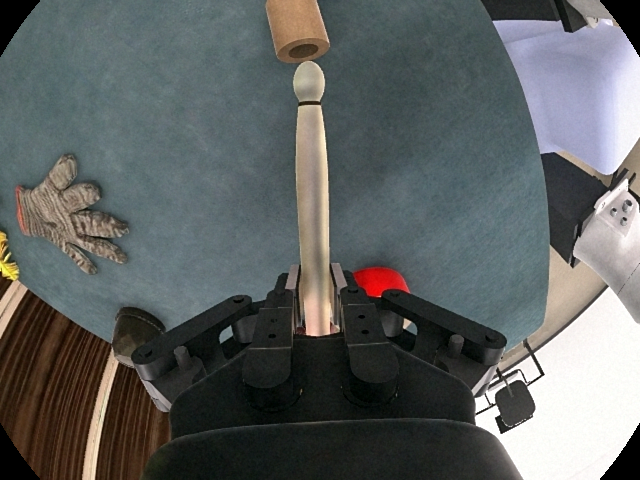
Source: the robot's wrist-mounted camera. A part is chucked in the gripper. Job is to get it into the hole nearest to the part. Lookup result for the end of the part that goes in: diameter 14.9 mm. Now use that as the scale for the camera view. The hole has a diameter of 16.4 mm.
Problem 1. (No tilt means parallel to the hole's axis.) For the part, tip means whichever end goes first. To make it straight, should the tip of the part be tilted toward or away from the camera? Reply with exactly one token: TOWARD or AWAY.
AWAY
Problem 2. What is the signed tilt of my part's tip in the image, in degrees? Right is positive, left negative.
11°
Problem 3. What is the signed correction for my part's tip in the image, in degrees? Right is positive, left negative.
-11°
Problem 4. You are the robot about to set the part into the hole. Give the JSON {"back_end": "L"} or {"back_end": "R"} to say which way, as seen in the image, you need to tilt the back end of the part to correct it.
{"back_end": "R"}
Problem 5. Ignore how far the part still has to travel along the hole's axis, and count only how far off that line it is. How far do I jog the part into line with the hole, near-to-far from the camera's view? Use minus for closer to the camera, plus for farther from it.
+11 mm
